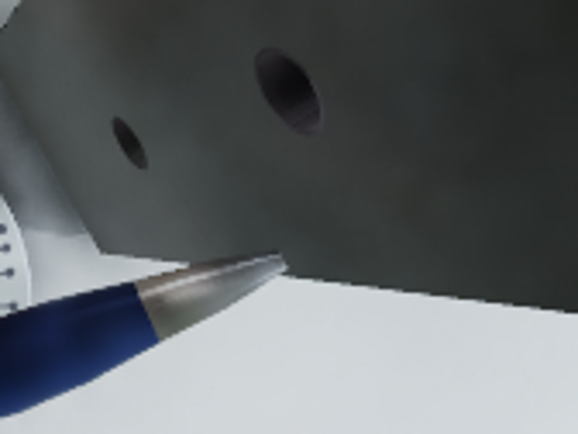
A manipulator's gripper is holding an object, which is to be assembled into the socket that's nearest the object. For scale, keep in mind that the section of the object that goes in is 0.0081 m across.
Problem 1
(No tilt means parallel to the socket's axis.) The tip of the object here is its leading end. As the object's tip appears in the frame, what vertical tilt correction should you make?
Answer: Tip tilted up
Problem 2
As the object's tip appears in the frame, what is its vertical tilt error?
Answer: Tip tilted down
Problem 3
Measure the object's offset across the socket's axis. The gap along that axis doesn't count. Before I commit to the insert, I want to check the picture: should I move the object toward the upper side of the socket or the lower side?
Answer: Move it toward the upper side in the picture.
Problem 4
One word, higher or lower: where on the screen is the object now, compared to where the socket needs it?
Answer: lower
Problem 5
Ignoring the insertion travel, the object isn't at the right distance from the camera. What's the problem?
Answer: It's too far from the camera.
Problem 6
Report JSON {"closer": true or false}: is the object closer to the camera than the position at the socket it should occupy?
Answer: {"closer": false}
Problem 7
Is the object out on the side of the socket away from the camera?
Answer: Yes
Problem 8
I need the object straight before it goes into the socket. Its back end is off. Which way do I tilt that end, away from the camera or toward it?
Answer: Toward the camera.
